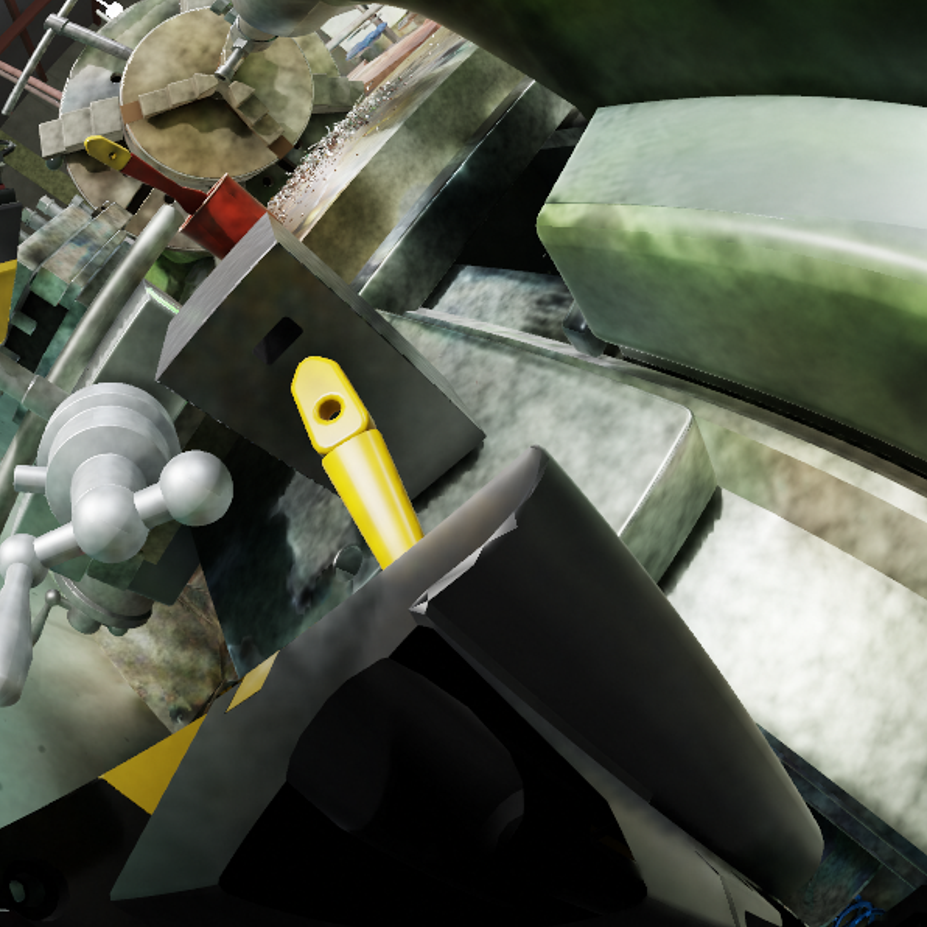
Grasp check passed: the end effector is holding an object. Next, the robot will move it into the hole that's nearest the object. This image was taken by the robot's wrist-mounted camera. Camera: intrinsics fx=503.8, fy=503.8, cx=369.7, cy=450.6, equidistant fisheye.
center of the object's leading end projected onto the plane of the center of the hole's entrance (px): x=300, y=333
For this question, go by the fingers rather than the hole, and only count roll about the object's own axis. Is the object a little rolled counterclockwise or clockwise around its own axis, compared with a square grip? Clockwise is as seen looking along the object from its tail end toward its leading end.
clockwise
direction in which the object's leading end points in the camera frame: [-0.40, -0.76, 0.51]
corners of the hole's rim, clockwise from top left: x=285, y=314, x=305, y=330, x=269, y=366, x=250, y=352
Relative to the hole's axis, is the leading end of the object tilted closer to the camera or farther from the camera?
closer
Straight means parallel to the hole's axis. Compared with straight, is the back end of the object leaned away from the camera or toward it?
Away from the camera
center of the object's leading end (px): x=309, y=364
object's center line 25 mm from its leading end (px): x=347, y=441
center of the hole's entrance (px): x=277, y=341
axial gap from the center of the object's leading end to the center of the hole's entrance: 18.5 mm
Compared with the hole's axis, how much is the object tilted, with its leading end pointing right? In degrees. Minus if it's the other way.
-8
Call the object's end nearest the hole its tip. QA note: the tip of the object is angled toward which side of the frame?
Left
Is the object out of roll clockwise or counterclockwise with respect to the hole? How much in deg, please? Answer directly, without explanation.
16° clockwise
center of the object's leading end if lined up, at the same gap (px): x=283, y=373
